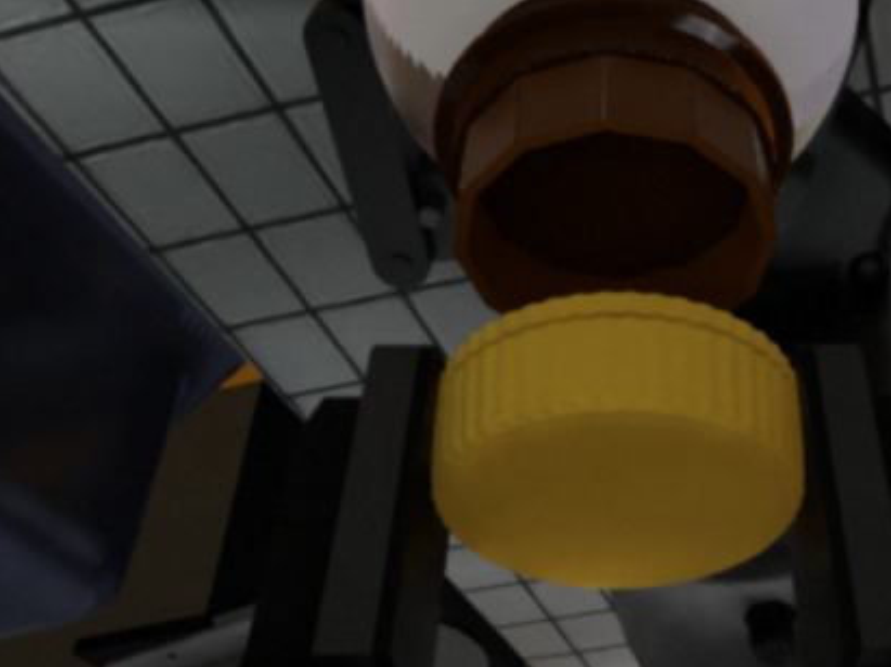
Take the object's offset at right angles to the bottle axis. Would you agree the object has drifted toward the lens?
No
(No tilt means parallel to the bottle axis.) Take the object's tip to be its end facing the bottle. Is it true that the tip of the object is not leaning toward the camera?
No
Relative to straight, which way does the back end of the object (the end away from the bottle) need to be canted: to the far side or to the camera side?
Camera side
